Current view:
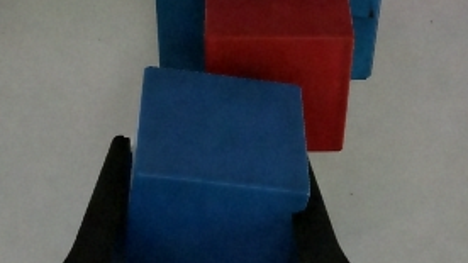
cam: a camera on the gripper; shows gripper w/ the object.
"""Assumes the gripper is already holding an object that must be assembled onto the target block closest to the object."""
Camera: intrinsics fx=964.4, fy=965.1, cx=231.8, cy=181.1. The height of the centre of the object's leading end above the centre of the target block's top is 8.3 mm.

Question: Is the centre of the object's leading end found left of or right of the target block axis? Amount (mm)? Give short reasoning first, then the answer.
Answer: Leading end at (211, 132), target block at (277, 98)
Gap along the axis ≈ 8.3 mm
Pushed straight on, it lands at (211, 104)
Its miss has a component of 65.8 px left
Scale that way ≈ 5.01 px/mm
Offset = 65.8 / 5.01 = 13.1 mm
Final answer: left, 13.1 mm
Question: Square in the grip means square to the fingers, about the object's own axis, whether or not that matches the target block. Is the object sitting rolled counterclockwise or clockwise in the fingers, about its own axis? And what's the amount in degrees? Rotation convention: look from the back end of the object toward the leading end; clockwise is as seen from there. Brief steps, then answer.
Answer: Across its leading end, its midline runs from (135, 123) to (285, 141)
Square in the fingers, that would run from (135, 133) to (287, 130)
So it's rolled about 11° clockwise
Final answer: clockwise, 11 degrees
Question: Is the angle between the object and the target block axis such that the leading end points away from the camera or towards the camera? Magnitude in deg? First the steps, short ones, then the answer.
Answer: If it were straight, the object would be seen about 41° from end-on
It's seen about 41° from end-on
Its back end leans 41 - 41 = 0°
Final answer: 0 degrees
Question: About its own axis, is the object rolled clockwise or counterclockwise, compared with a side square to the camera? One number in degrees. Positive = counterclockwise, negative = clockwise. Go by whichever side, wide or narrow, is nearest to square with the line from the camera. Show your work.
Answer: Across its leading end, its midline runs from (135, 123) to (285, 141)
Square to the camera, that would run from (135, 131) to (286, 132)
So it's rolled about 9° clockwise
Final answer: -9
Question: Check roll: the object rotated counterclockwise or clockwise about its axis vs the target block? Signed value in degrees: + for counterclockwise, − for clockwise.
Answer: -10
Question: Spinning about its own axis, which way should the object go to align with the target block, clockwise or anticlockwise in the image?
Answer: It should go anticlockwise.
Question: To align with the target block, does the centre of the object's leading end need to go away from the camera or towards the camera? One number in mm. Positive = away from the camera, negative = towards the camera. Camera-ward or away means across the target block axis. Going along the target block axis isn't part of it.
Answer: -1.1
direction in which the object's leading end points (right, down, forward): [-0.01, -0.70, 0.72]
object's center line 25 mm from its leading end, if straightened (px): (210, 225)
